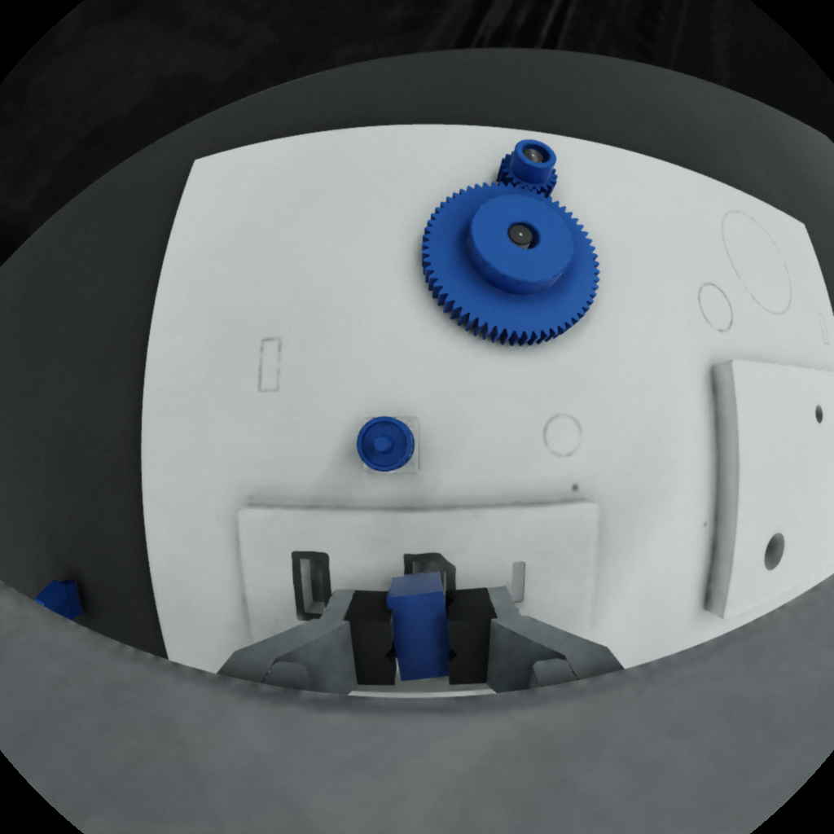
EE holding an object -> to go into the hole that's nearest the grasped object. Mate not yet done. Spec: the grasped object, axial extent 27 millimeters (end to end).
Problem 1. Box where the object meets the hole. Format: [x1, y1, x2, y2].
[340, 540, 480, 680]
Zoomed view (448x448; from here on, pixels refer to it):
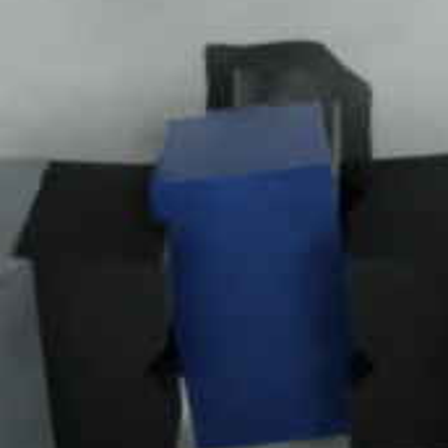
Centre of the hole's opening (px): x=288, y=159
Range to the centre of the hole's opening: 11.6 cm
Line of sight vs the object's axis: 19°
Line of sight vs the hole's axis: 22°
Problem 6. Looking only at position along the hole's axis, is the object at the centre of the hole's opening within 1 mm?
No
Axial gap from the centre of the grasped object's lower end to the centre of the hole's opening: 8.6 mm
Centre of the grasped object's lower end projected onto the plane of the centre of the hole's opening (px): x=262, y=158
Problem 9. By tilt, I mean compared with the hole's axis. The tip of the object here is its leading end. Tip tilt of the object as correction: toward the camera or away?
As correction, the tip should be tilted 5° toward the camera.
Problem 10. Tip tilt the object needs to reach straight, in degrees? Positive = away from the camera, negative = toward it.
-5°
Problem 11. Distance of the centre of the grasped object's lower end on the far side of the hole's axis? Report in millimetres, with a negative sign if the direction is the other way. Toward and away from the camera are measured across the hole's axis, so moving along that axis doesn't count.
-0.2
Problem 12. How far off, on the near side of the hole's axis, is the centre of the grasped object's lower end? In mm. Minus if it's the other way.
0.2
